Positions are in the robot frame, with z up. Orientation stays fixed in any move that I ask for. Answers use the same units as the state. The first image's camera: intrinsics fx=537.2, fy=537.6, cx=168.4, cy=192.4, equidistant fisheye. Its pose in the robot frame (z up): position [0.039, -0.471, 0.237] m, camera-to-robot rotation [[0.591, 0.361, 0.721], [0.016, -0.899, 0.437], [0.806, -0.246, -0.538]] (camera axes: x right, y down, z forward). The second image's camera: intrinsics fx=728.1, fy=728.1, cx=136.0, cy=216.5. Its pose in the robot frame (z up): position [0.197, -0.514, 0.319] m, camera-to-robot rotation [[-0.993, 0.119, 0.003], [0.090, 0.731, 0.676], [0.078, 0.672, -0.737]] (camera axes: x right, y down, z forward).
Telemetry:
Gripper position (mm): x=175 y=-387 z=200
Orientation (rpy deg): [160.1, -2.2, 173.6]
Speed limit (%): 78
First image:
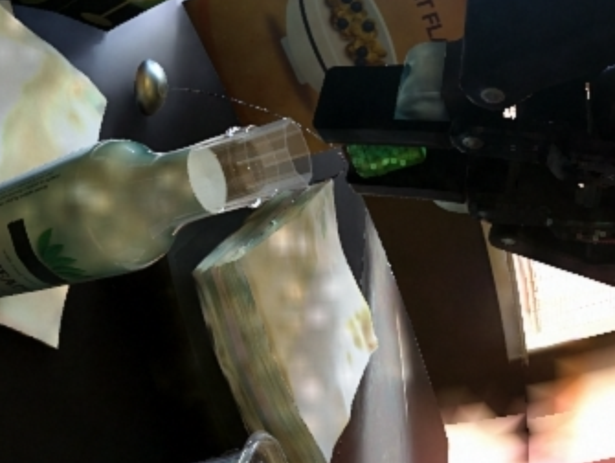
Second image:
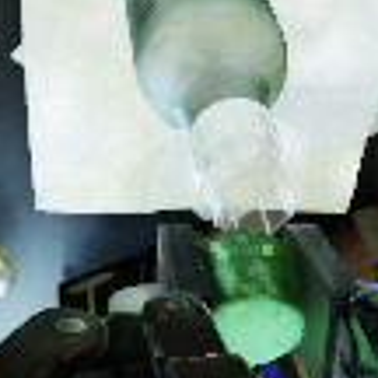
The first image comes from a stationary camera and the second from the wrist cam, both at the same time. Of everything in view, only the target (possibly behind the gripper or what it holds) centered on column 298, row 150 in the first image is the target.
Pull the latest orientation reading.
[160.1, -2.2, 173.6]
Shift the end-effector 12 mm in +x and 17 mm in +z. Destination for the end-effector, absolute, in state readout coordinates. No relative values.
x=187 y=-387 z=217
